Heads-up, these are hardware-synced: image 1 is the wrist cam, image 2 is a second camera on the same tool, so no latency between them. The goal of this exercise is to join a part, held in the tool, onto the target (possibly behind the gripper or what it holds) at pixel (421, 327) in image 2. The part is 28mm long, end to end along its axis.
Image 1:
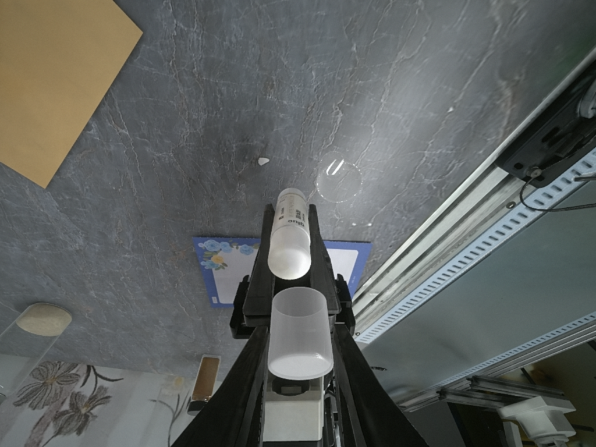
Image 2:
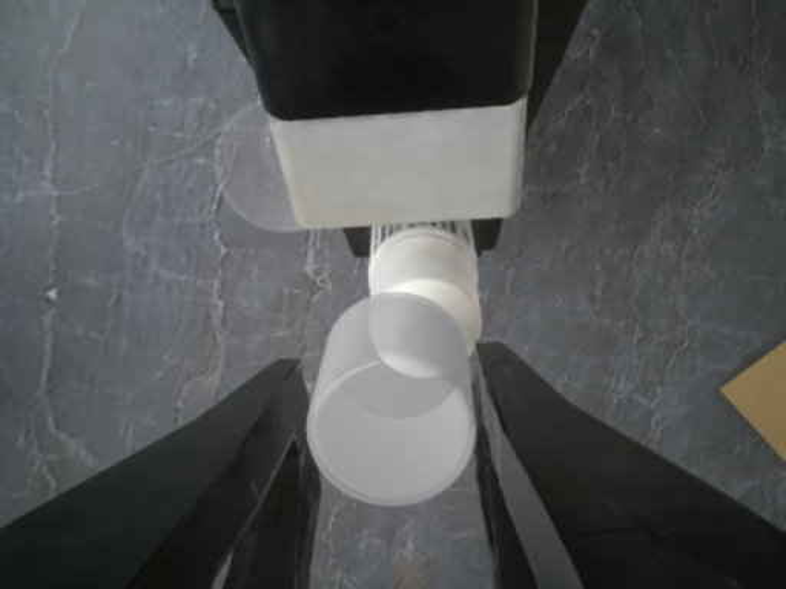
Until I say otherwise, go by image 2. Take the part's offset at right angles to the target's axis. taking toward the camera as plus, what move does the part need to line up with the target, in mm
-1.2 mm
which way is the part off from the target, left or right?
left
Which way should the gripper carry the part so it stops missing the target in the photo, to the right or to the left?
It should carry it to the right.
